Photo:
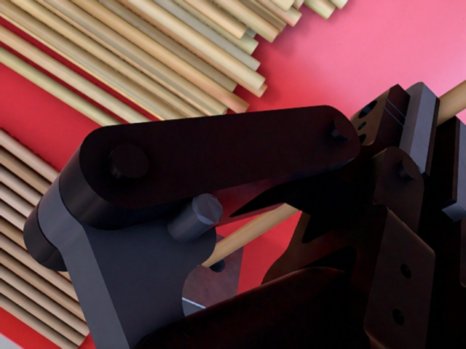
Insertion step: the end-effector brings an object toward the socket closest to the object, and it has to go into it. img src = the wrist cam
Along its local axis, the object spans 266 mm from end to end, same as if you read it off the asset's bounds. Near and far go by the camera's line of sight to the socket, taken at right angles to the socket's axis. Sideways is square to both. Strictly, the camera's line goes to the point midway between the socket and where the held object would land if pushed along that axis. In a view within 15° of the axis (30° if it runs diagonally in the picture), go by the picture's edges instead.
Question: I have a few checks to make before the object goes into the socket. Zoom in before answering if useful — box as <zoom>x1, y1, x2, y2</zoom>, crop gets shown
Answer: <zoom>150, 220, 250, 320</zoom>
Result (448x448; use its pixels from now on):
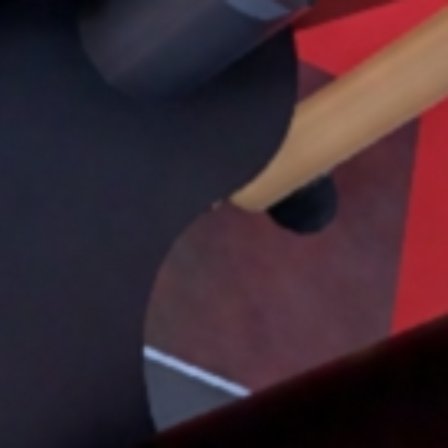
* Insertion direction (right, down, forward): [-0.53, 0.53, 0.66]
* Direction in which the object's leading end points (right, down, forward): [-0.57, 0.46, 0.68]
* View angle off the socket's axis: 40°
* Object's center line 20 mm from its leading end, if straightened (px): (352, 91)
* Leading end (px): (245, 180)
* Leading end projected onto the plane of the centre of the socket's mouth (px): (232, 190)
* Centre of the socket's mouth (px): (296, 188)
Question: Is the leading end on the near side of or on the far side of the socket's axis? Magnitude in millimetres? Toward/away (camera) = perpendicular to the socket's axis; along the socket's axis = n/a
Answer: 6.6 mm to the near side
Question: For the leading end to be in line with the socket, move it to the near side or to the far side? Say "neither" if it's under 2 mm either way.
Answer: Far side
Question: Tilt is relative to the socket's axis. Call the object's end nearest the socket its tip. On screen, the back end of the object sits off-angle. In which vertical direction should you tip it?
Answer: Up
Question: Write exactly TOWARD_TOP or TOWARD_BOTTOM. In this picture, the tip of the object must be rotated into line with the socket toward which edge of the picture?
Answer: TOWARD_BOTTOM
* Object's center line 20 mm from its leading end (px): (359, 107)
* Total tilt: 5°
